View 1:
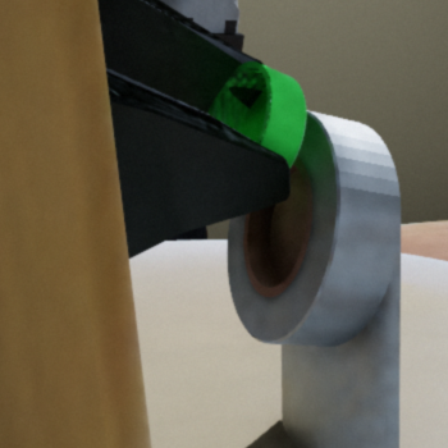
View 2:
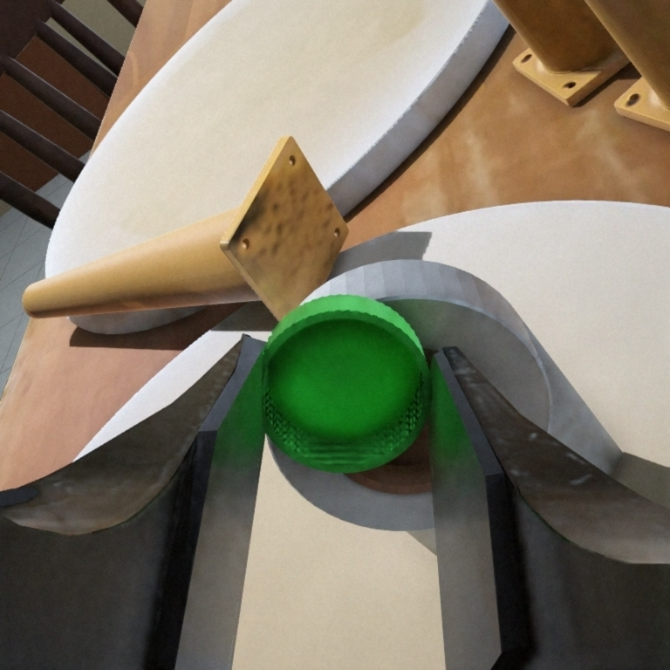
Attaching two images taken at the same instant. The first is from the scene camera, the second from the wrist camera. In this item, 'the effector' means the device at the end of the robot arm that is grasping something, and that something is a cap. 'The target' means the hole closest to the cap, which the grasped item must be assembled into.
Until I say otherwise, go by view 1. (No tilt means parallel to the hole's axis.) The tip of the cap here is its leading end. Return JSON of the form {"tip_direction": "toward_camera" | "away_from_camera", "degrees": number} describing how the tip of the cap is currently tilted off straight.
{"tip_direction": "away_from_camera", "degrees": 5}
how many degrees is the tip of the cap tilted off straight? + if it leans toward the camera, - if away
-5°
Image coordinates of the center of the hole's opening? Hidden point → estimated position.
(275, 223)
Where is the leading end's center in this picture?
(272, 136)
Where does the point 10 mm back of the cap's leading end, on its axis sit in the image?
(239, 125)
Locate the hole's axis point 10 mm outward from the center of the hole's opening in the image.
(241, 218)
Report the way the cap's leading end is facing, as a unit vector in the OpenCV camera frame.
[0.78, 0.27, 0.57]
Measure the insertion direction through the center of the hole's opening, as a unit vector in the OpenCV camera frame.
[0.85, 0.17, 0.51]
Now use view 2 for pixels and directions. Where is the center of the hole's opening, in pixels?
(408, 425)
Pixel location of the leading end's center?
(342, 369)
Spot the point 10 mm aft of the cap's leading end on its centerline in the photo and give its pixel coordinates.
(343, 390)
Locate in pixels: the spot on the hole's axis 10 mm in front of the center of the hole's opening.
(412, 453)
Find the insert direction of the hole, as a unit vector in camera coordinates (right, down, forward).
[0.00, -0.48, 0.88]
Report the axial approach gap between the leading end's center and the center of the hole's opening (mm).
5.4 mm
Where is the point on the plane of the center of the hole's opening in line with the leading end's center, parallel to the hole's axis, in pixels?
(342, 355)
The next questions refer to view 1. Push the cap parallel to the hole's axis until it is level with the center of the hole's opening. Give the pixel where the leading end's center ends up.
(290, 140)
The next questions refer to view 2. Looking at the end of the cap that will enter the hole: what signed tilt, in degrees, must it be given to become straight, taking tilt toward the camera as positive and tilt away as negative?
8°
